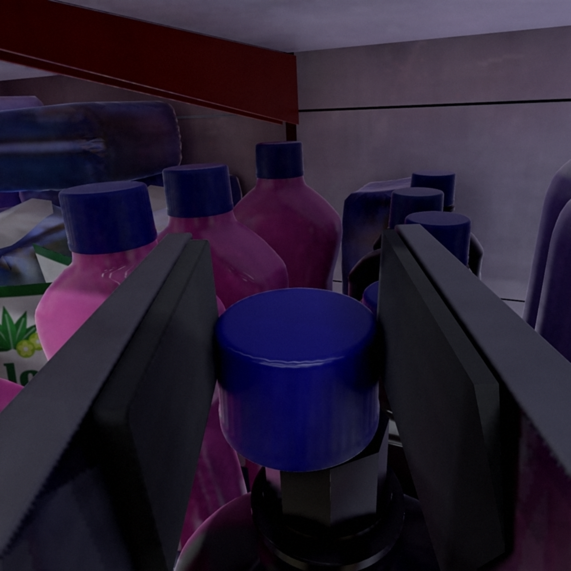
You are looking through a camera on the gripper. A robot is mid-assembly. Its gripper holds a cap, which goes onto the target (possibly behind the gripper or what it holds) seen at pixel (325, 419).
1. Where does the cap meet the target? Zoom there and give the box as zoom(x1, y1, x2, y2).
zoom(120, 221, 470, 571)
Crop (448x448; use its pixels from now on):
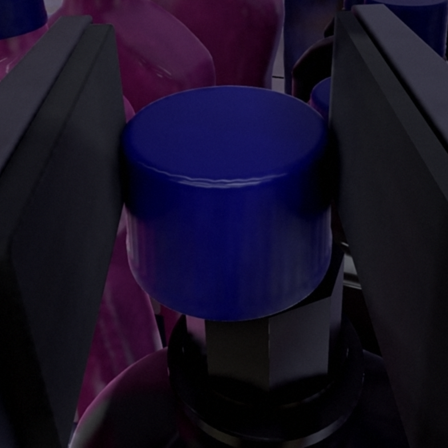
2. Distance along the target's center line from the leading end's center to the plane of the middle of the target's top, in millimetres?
1.9 mm
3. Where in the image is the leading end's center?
[228, 243]
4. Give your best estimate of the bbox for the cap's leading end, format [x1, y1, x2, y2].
[128, 186, 331, 321]
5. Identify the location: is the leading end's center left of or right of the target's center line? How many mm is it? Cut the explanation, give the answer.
left, 4.8 mm
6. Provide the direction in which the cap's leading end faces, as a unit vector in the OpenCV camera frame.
[0.04, 0.92, 0.40]
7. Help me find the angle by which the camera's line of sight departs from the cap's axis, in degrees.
50.6°
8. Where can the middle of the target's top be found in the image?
[262, 254]
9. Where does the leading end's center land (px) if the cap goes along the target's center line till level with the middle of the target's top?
[229, 253]
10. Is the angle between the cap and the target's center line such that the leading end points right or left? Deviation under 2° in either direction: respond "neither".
neither
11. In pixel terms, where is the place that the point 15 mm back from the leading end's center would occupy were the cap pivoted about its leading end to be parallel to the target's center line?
[225, 151]
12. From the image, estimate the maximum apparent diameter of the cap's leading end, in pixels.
203 px
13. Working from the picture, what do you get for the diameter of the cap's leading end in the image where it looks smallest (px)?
135 px
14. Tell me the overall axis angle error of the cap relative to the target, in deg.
0.8°
